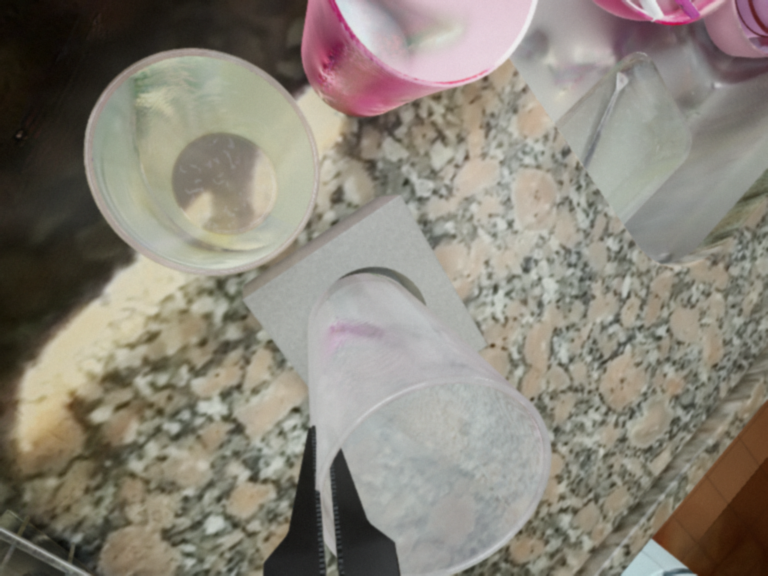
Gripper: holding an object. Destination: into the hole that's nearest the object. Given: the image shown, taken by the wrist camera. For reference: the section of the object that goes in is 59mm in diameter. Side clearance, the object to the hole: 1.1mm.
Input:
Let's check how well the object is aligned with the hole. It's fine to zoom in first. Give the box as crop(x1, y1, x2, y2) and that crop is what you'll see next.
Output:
crop(190, 220, 530, 560)
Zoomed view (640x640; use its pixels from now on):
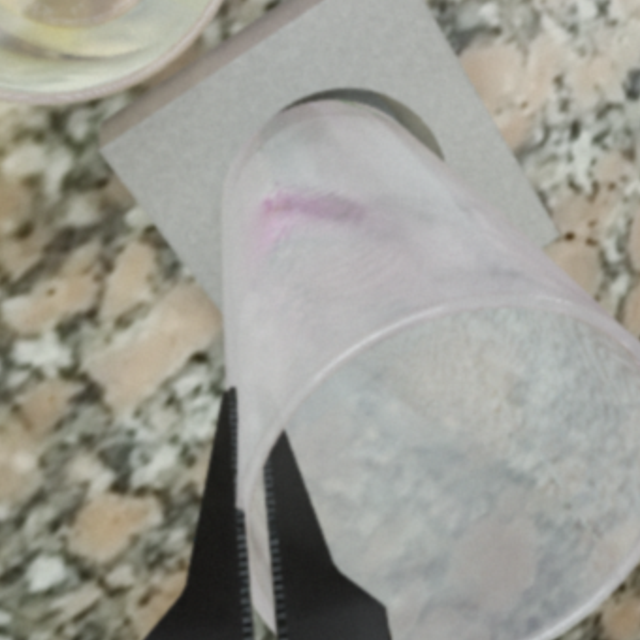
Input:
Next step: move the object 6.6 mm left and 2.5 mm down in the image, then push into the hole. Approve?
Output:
No. That move goes the wrong way. Swing the object's rear end 3° right and 9° up in the image, pivoting on its leading end. Shift the object 6.6 mm right and 2.5 mm down in the image. Then push it straight in.
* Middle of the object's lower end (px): [325, 196]
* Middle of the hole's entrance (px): [344, 199]
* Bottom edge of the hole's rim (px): [345, 305]
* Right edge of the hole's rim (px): [449, 191]
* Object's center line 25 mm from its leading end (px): [344, 237]
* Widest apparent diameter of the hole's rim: 225 px
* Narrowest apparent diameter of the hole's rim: 209 px
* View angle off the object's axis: 25°
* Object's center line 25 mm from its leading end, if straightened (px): [350, 221]
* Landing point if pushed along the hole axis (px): [321, 192]
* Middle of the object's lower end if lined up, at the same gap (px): [349, 204]
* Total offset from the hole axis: 7.0 mm
